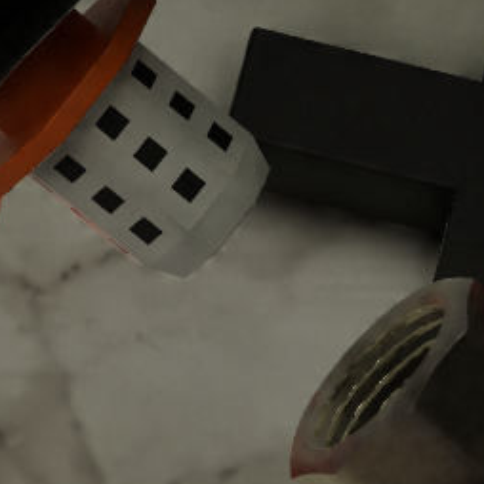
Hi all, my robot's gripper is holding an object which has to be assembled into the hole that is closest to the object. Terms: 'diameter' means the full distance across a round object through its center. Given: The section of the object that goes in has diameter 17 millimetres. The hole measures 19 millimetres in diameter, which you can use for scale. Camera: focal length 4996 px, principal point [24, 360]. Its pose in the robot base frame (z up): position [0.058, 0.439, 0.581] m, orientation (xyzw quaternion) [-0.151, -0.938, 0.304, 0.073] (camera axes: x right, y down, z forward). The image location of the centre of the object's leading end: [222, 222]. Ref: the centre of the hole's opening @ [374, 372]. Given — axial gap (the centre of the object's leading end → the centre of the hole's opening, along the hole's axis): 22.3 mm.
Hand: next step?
Tilt the object's rear end 2° closer to the camera, pivoting on its leading end. Shift the object 1.2 mm down in the image and 1.2 mm closer to the camera. Then guide it straight in.
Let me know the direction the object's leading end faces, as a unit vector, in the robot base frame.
[-0.62, 0.61, -0.49]
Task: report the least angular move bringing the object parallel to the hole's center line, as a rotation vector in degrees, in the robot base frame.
[-2, -2, 0]
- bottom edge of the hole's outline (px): [312, 442]
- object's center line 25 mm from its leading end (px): [34, 69]
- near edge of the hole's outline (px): [396, 391]
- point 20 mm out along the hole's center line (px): [233, 248]
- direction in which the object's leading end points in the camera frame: [0.76, 0.61, 0.21]
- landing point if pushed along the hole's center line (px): [379, 361]
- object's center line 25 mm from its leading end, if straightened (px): [41, 64]
